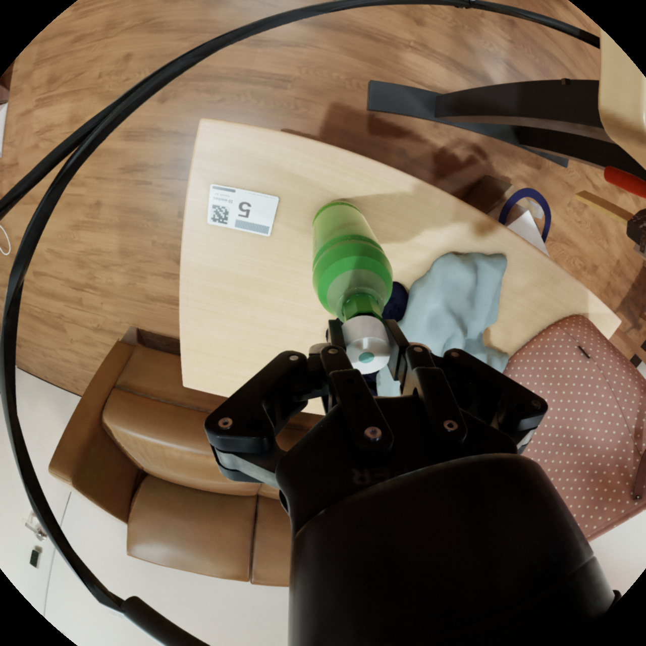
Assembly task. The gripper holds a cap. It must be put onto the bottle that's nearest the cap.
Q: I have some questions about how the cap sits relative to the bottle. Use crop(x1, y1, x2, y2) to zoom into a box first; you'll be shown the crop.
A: crop(300, 280, 400, 380)
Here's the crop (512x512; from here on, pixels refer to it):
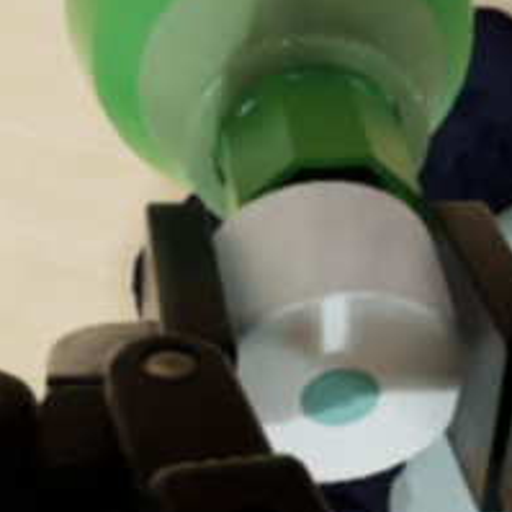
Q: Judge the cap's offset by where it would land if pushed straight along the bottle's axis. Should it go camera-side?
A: Yes.
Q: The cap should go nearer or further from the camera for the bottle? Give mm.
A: Nearer, 1.6 mm.
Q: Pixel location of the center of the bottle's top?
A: (328, 232)
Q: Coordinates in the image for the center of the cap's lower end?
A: (315, 276)
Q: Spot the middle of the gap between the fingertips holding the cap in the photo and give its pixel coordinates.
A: (310, 275)
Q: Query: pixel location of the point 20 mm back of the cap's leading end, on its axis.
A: (339, 393)
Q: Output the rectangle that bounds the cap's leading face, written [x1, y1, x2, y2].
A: [192, 177, 435, 363]
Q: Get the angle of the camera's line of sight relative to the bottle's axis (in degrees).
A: 40°
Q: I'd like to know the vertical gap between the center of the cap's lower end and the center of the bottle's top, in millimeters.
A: 5.5 mm
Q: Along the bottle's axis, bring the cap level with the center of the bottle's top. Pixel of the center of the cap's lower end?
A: (309, 247)
